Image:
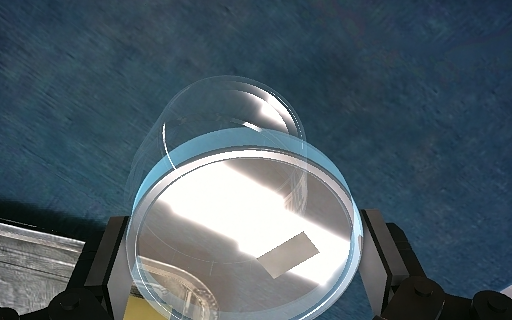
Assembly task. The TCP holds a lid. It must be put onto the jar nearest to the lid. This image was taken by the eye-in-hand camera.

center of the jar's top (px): (213, 212)
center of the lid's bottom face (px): (244, 229)
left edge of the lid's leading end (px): (131, 214)
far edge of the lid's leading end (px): (225, 311)
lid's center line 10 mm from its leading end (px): (245, 246)
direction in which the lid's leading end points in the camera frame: [-0.07, -0.45, 0.89]
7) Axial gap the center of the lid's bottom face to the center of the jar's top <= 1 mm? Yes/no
no
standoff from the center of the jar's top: 26 mm
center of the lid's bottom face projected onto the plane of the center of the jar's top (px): (250, 192)
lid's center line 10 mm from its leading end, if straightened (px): (241, 247)
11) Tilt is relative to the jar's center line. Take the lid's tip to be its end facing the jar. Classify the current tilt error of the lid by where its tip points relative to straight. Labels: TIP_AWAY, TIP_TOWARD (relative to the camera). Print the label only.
TIP_AWAY
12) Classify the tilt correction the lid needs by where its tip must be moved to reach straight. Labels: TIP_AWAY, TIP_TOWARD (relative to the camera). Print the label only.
TIP_TOWARD
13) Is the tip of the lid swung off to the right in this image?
No.
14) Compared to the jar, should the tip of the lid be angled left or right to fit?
Right.
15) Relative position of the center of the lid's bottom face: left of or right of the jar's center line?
right
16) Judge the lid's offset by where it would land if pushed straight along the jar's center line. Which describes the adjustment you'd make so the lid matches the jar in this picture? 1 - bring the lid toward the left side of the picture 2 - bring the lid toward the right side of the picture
1
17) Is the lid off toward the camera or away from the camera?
toward the camera
